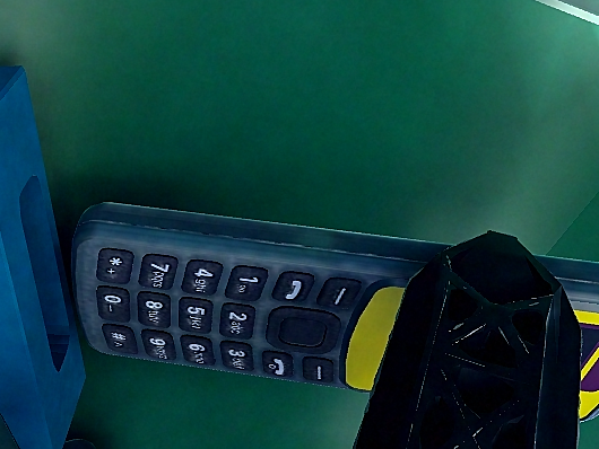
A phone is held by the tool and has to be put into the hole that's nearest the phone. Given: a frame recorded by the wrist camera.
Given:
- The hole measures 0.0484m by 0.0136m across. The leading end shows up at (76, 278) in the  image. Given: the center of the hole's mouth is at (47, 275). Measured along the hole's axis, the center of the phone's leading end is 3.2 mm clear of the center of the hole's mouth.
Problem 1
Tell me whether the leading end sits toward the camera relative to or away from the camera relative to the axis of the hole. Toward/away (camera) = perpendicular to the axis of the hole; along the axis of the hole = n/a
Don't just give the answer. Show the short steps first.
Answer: Leading end at (76, 278), hole at (47, 275)
Gap along the axis ≈ 3.2 mm
Pushed straight in, it lands at (63, 278)
Its miss has a component of 16.2 px away from the camera
Scale that way ≈ 1.39 px/mm
Offset = 16.2 / 1.39 = 11.7 mm
Final answer: Away
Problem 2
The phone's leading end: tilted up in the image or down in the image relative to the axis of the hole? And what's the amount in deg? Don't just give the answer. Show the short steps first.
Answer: Leading end at (76, 278)
50 mm back along its center line: (290, 307)
If it were straight, that would be at (291, 282)
The difference has a component of 25.9 px down in the image
At about 4.5 px/mm, that's 25.9 / 4.5 = 5.8 mm
Its back end leans asin(5.8 / 50) = 7° that way, so its leading end points up in the image
Final answer: 7° up
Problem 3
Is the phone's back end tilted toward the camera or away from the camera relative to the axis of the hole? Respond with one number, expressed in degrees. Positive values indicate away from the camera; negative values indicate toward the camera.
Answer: +5
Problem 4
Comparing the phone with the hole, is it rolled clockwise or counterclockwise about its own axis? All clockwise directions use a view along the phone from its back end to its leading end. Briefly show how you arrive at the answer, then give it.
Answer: Across its leading end, its midline runs from (70, 297) to (81, 261)
Matched to the hole, that would run from (70, 292) to (81, 265)
So it's rolled about 15° counterclockwise
Final answer: Counterclockwise
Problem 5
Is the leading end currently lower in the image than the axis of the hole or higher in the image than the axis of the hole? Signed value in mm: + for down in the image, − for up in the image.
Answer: +0.6
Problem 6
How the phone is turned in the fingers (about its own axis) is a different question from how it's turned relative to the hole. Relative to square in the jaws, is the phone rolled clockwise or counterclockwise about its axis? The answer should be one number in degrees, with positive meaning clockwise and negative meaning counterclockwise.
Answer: -11
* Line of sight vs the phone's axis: 78°
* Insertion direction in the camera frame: [-0.98, 0.01, 0.18]
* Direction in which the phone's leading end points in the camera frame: [-0.99, -0.11, 0.12]
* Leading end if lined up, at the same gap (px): (61, 276)
